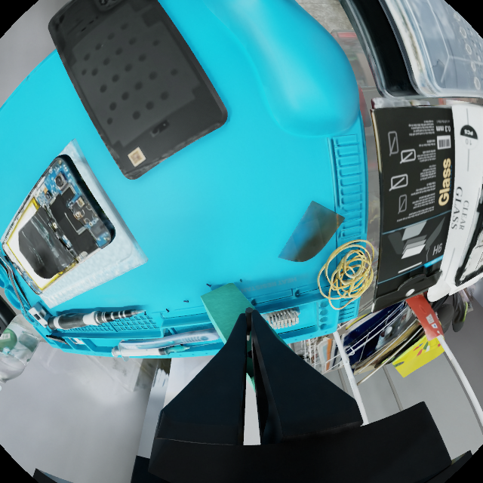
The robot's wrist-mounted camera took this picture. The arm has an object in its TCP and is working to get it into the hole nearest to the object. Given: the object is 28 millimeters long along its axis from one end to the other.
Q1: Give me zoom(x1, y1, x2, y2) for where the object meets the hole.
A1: zoom(200, 270, 300, 370)
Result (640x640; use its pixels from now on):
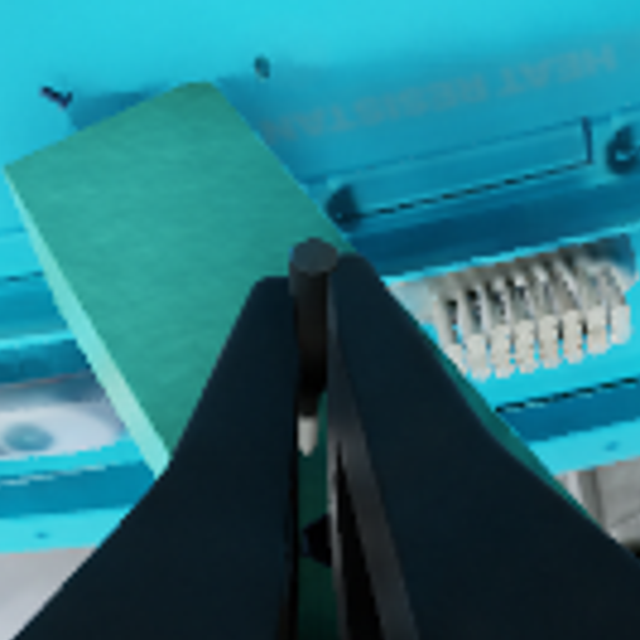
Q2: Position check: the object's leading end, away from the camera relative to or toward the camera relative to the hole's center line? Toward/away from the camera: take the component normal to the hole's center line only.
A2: Away
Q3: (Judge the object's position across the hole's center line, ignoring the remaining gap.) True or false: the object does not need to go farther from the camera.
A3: True
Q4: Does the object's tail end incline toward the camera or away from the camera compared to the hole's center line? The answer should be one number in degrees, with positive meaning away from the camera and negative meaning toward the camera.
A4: -2
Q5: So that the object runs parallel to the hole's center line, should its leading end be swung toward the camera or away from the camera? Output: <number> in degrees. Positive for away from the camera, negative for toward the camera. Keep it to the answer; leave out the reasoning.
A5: -2
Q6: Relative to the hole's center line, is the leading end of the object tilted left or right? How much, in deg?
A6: Left, 9°
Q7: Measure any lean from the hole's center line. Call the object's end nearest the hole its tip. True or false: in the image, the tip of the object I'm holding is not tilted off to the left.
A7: False
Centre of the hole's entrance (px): (329, 539)
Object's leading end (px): (307, 450)
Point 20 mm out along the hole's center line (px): (293, 412)
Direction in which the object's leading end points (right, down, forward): [0.00, 0.86, 0.50]
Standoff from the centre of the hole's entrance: 1 mm
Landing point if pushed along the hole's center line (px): (309, 457)
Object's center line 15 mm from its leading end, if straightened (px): (280, 353)
